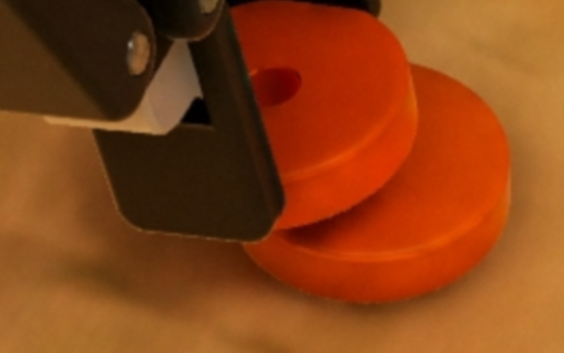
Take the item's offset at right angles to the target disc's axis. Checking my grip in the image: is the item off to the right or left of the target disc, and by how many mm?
Left, 11 mm

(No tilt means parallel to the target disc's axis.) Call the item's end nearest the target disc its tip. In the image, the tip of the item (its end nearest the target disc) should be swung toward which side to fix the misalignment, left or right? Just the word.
left

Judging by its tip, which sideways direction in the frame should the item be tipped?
Left

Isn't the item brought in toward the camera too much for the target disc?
Yes

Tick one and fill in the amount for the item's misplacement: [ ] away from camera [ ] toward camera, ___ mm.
Toward camera, 1 mm

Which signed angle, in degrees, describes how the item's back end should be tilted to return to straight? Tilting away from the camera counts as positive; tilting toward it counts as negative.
-3°
